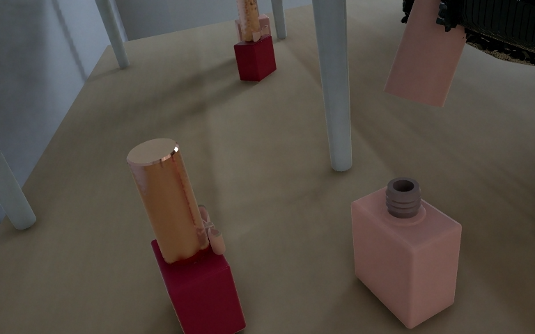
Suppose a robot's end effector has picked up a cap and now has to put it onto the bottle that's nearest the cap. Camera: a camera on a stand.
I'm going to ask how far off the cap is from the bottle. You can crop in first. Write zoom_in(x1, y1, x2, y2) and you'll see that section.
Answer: zoom_in(290, 0, 530, 240)
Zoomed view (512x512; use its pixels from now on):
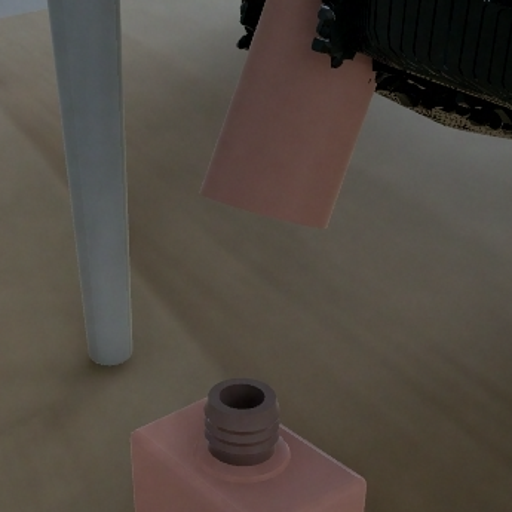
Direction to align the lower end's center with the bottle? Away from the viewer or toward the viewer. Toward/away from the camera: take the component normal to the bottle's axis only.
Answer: Toward
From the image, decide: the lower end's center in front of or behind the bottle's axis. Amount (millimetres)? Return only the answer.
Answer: 0.9 mm behind
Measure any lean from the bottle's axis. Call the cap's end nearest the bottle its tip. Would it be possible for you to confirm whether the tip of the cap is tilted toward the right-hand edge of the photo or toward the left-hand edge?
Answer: It is tilted toward the left-hand edge.
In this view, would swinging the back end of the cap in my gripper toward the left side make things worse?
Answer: No
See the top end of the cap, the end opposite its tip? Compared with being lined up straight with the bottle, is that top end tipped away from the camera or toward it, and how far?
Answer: Away from the camera, 20 degrees.
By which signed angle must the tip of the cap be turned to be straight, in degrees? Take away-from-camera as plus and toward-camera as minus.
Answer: +20°
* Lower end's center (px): (261, 209)
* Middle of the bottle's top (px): (241, 396)
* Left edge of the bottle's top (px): (206, 395)
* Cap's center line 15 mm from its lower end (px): (300, 98)
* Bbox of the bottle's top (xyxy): [207, 377, 277, 416]
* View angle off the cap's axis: 86°
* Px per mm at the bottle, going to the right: 6.8
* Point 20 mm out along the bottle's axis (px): (243, 281)
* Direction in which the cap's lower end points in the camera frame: [-0.23, 0.92, 0.30]
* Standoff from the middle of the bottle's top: 30.5 mm
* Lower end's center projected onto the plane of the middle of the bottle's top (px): (257, 393)
